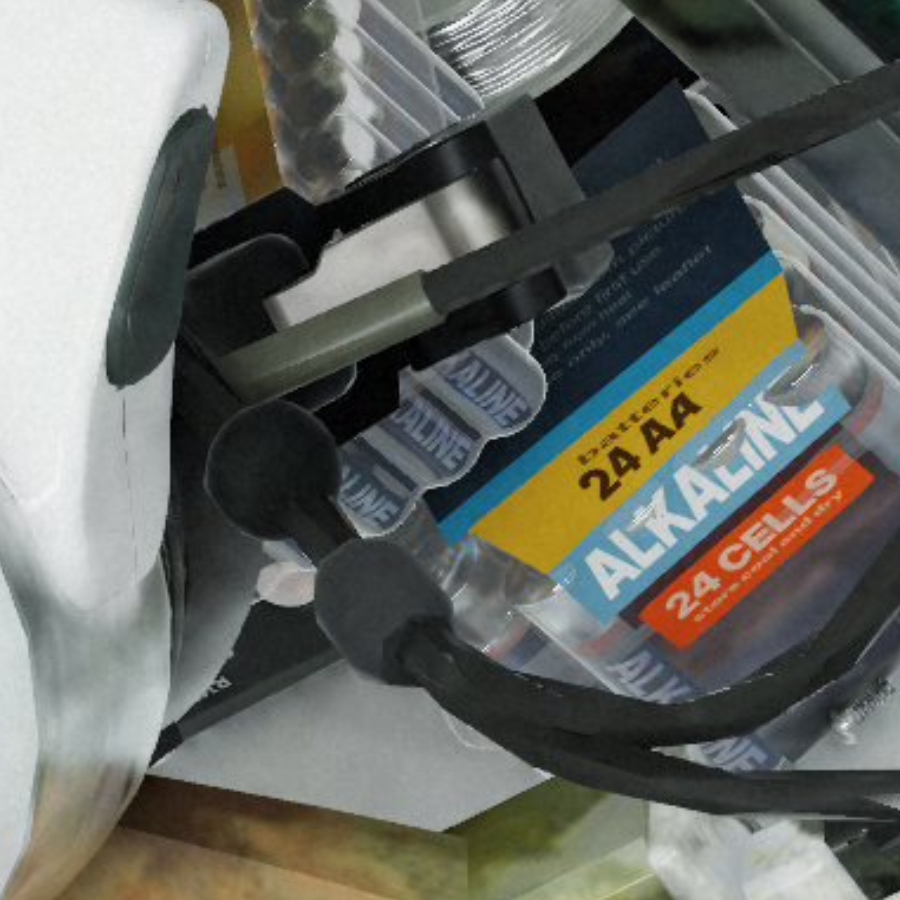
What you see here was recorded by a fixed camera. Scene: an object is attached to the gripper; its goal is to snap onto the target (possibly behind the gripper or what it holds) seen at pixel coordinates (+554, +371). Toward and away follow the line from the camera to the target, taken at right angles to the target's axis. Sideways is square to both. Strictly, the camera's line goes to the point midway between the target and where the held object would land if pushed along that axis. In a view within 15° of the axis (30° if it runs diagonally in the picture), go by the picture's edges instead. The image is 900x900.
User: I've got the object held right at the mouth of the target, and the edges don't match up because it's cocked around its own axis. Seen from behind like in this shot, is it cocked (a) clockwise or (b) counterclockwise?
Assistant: a
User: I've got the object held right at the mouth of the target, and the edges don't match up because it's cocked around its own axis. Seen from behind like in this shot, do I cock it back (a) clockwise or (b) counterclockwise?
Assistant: b
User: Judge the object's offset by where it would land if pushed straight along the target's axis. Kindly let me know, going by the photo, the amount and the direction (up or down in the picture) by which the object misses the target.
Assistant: Down, 15.7 mm
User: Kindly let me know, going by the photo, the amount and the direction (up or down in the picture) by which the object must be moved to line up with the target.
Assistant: Up, 15.7 mm
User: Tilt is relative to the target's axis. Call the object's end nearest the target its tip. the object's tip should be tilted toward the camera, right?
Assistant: yes
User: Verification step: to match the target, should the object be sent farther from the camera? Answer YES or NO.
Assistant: NO
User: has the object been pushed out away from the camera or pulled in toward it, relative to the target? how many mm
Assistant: pushed out away from the camera, 4.9 mm
